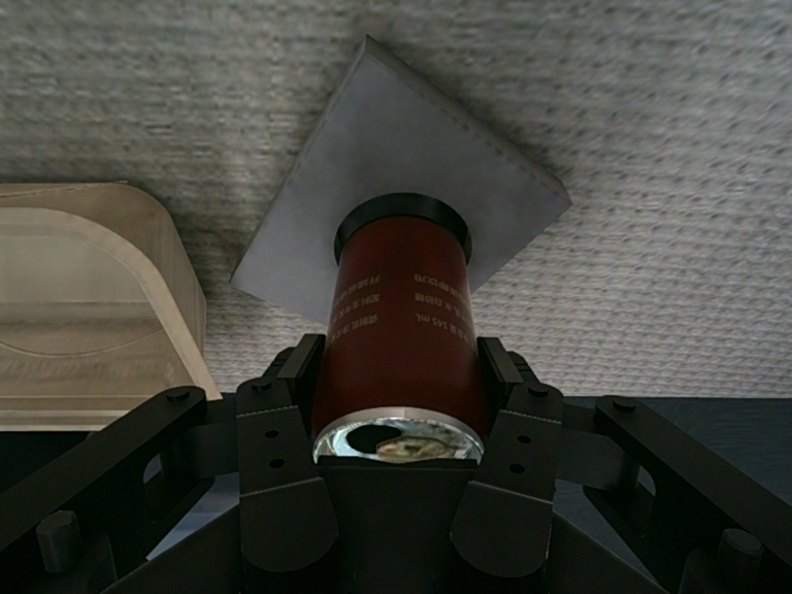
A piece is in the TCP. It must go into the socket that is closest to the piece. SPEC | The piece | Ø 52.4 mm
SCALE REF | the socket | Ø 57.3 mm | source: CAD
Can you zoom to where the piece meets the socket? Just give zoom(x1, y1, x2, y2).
zoom(190, 130, 610, 550)
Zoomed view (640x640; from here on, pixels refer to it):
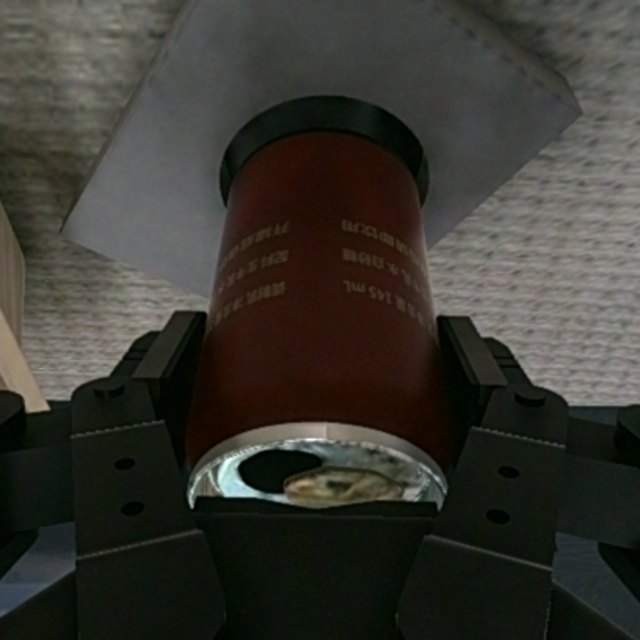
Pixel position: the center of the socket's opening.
(324, 187)
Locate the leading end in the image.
(323, 205)
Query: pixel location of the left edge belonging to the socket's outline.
(219, 189)
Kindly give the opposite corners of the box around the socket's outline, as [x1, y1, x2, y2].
[219, 95, 428, 260]
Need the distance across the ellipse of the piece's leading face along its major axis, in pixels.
188 px
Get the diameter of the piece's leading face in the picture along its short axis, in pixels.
146 px
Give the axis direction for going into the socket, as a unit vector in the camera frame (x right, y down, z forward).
[0.00, -0.70, 0.71]
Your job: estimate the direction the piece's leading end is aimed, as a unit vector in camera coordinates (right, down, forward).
[0.02, -0.69, 0.72]
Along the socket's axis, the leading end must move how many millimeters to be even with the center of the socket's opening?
1 mm
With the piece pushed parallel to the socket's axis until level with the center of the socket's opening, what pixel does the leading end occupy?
(323, 202)
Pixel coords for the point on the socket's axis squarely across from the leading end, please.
(324, 189)
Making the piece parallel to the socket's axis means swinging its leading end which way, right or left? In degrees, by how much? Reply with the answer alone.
left, 1 deg
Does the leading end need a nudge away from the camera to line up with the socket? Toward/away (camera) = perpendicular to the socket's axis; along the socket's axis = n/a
no
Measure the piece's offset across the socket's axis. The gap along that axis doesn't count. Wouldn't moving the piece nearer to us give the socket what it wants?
Yes
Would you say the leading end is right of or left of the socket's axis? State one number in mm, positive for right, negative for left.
0
